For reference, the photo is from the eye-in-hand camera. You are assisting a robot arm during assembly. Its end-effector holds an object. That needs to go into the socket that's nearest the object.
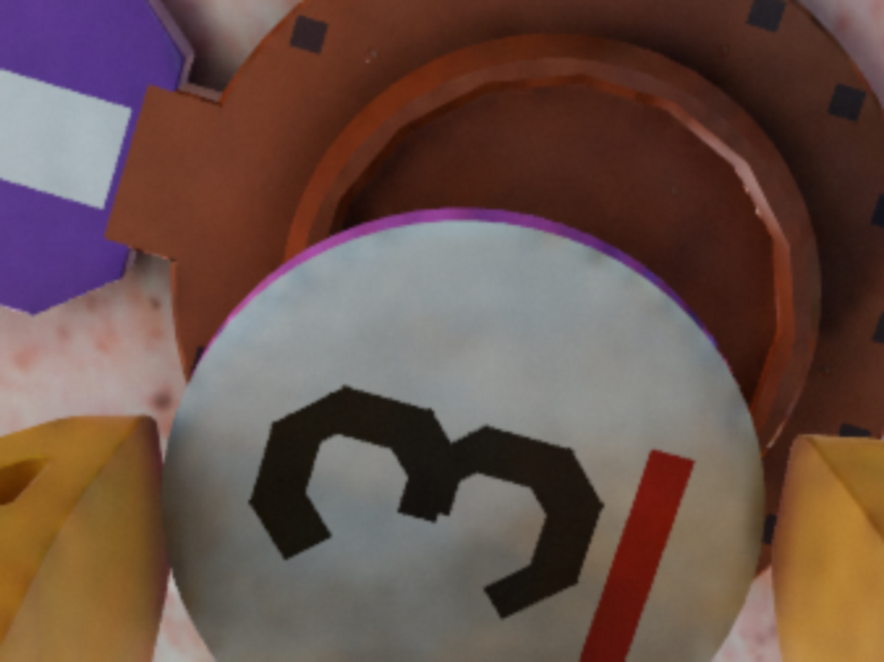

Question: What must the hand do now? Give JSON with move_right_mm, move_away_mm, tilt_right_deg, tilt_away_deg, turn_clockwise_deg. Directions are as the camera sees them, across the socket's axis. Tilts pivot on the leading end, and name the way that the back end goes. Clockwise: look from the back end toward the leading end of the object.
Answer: {"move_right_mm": 8.7, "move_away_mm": -1.3, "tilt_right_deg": 2, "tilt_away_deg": -3, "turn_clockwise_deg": 0}
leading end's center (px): [463, 487]
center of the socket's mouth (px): [554, 313]
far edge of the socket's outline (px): [581, 538]
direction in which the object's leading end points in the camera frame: [0.01, -0.18, 0.98]
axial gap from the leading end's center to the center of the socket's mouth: 30.6 mm
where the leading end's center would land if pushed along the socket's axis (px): [460, 339]
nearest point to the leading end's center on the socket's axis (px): [587, 453]
